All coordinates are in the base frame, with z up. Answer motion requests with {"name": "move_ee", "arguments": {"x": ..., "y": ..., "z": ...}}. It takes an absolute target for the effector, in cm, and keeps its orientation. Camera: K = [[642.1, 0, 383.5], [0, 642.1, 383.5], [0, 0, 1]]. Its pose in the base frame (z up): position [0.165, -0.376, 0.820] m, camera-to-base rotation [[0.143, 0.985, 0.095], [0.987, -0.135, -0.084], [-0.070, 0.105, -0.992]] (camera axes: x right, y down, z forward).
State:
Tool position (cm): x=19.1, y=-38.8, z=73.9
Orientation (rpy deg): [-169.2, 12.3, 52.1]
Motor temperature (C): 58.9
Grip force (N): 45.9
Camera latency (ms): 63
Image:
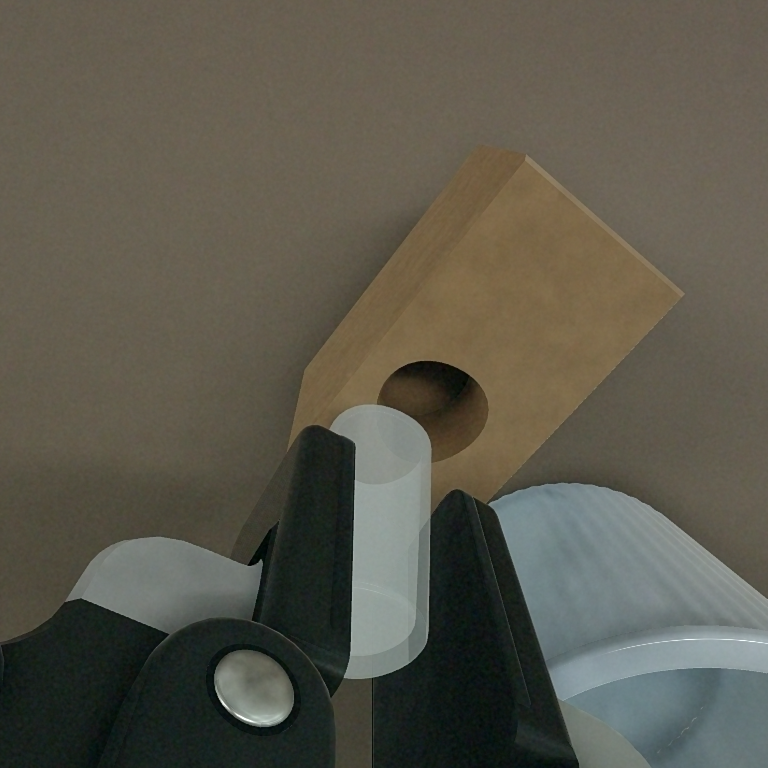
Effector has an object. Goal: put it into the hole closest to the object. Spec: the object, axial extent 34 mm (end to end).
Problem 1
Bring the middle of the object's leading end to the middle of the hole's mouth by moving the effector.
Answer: {"name": "move_ee", "arguments": {"x": 18.7, "y": -37.9, "z": 73.5}}
